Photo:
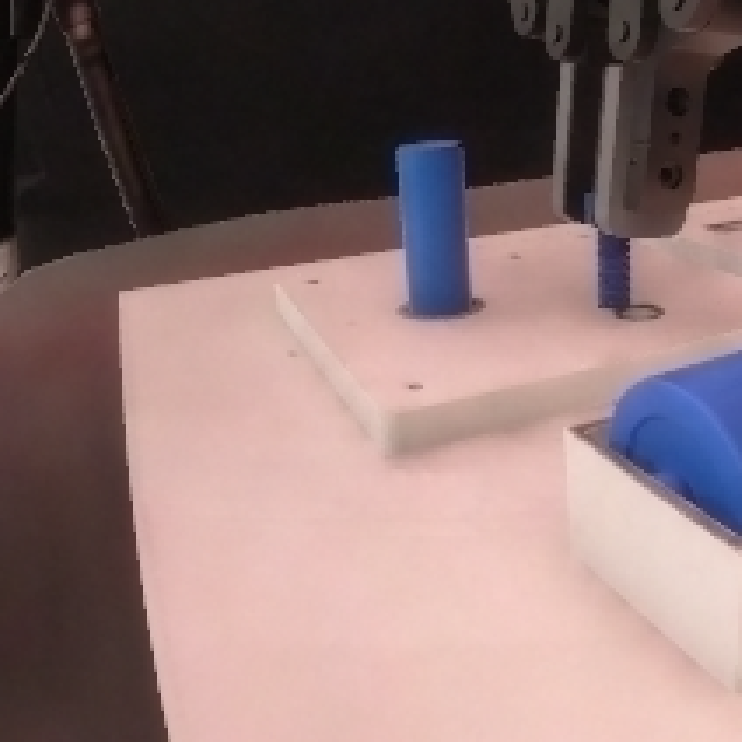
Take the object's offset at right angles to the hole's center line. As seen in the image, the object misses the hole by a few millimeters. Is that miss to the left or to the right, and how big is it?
To the left, 5.9 mm
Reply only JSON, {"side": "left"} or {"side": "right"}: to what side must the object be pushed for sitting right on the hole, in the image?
{"side": "right"}
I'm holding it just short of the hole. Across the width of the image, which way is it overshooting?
To the left.
